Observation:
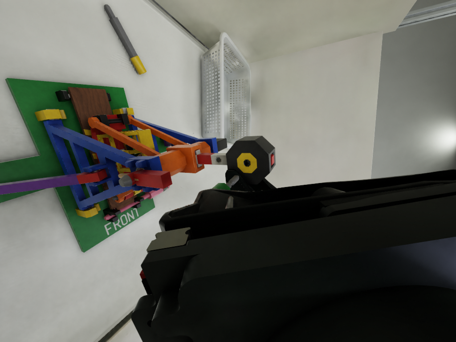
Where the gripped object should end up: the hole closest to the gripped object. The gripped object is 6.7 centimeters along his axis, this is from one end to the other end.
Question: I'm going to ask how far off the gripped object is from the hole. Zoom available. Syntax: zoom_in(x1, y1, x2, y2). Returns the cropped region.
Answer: zoom_in(190, 130, 290, 230)
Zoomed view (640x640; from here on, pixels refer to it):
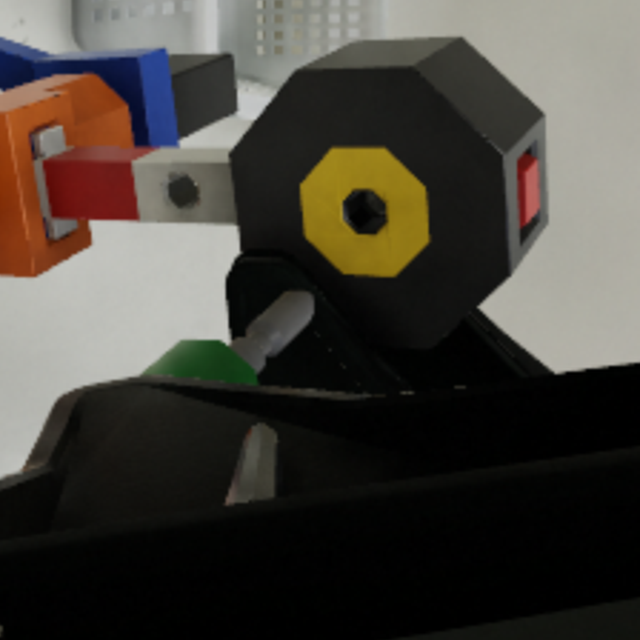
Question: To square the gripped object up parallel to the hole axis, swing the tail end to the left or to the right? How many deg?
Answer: Left, 0.5°
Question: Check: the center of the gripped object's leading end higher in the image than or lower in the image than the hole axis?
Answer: Lower
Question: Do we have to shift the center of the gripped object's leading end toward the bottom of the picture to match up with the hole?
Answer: No
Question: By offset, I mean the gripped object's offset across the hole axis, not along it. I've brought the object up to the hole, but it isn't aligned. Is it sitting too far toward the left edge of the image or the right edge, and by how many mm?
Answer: The left edge, 5 mm
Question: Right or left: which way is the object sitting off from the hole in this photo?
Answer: left
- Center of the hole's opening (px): x=363, y=212
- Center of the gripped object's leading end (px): x=305, y=298
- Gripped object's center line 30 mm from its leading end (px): x=223, y=378
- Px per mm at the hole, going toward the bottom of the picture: 5.7
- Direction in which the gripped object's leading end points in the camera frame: [0.43, -0.35, 0.83]
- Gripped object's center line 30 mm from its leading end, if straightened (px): x=221, y=377
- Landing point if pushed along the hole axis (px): x=332, y=274
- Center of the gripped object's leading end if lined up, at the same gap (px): x=337, y=235
